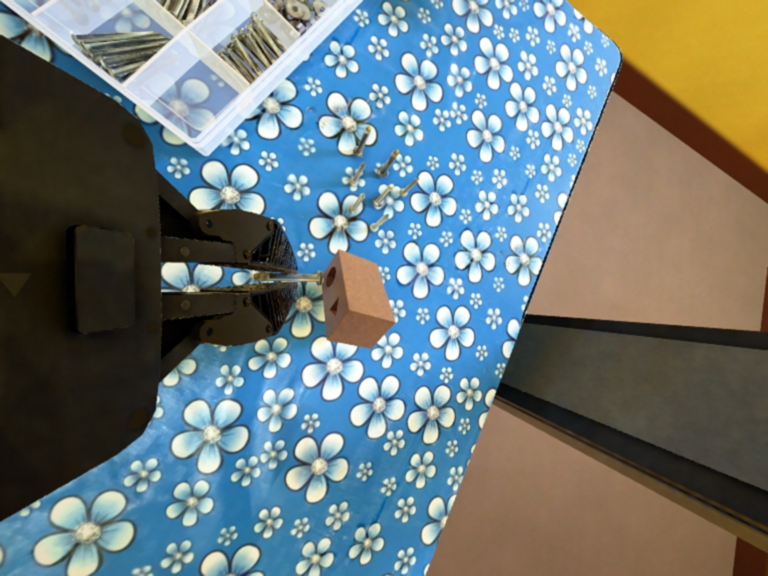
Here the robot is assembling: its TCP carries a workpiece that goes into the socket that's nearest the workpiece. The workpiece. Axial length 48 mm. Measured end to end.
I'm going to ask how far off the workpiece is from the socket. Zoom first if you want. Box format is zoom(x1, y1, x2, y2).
zoom(270, 200, 380, 310)
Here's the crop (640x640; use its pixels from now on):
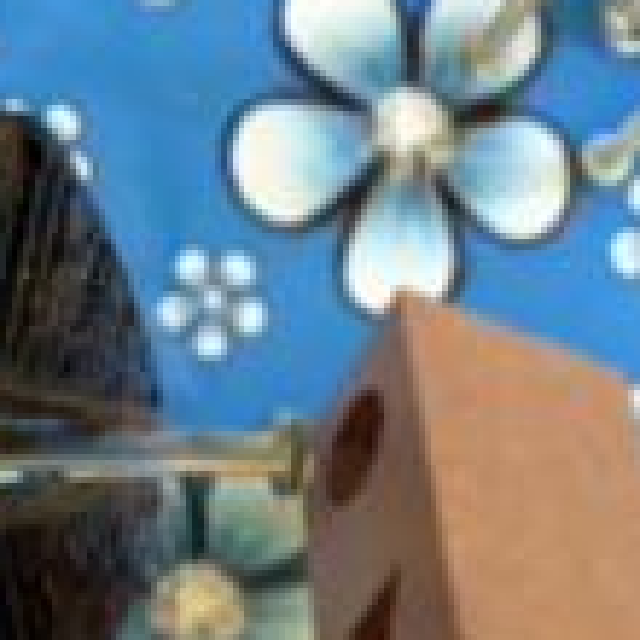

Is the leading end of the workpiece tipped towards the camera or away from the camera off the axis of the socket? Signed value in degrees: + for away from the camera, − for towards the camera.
3

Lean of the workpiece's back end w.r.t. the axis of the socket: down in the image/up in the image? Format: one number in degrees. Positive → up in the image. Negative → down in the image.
-15

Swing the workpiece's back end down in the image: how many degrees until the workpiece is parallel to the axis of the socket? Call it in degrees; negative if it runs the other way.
-15

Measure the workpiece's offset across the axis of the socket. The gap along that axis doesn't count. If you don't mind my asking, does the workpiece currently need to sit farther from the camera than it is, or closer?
closer

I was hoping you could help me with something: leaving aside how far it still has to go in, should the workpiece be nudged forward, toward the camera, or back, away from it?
forward

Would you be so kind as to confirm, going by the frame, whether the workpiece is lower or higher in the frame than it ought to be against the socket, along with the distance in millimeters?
Lower, 3 mm

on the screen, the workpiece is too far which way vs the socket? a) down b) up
a
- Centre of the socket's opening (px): (353, 448)
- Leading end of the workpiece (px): (305, 454)
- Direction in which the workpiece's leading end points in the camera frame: [0.83, 0.00, 0.55]
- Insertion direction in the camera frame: [0.81, 0.27, 0.52]
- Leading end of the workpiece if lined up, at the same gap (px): (332, 441)
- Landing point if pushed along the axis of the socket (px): (327, 461)
